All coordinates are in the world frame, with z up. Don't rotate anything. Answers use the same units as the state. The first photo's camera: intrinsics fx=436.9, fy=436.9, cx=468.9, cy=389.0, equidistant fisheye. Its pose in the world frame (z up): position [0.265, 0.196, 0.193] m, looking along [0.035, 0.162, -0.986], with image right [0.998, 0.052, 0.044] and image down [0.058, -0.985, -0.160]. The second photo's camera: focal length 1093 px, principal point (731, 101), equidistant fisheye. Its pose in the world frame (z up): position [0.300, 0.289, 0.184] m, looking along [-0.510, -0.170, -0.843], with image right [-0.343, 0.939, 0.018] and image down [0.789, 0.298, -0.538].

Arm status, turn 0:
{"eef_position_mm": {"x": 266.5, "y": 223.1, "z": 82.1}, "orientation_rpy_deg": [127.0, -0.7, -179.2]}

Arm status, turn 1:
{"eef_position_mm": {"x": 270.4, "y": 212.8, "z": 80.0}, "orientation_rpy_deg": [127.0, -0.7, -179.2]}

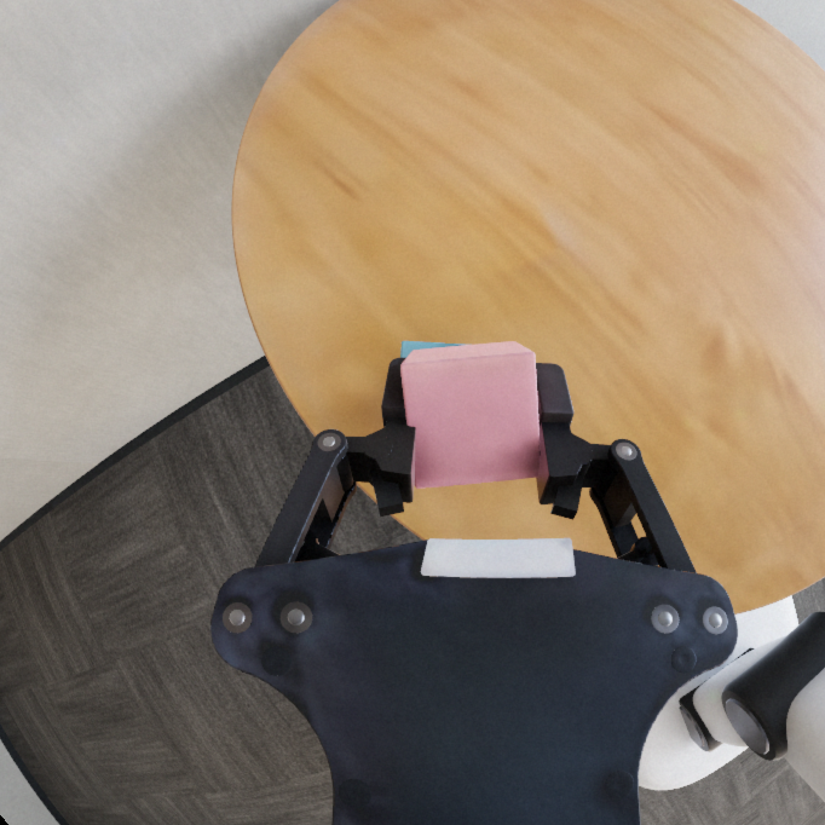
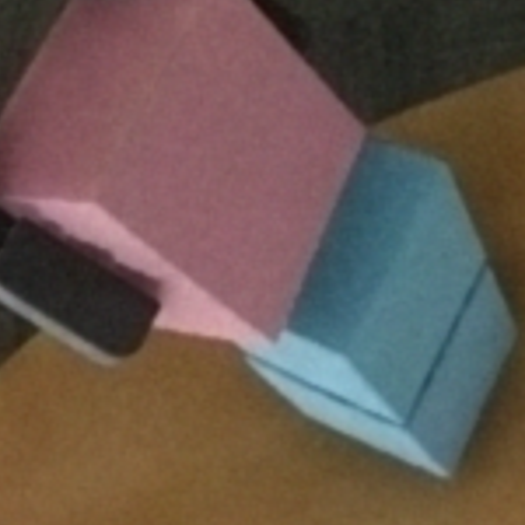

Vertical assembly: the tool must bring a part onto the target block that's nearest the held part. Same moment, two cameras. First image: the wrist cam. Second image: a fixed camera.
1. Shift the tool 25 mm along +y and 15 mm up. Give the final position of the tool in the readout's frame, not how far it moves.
{"x": 270.4, "y": 237.8, "z": 95.0}
